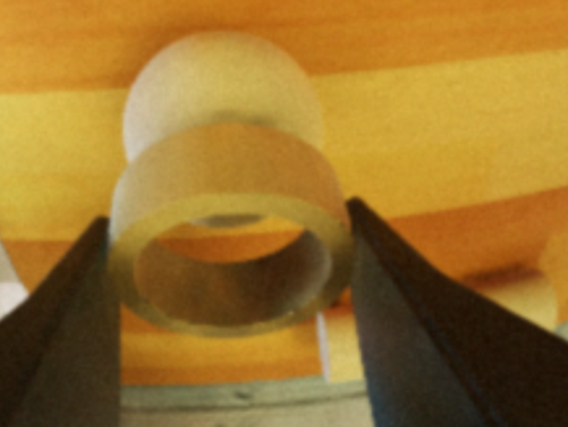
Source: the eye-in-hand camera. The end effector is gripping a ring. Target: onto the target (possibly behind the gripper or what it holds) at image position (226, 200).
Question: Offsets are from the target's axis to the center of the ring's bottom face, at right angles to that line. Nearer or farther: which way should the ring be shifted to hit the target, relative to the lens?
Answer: Nearer
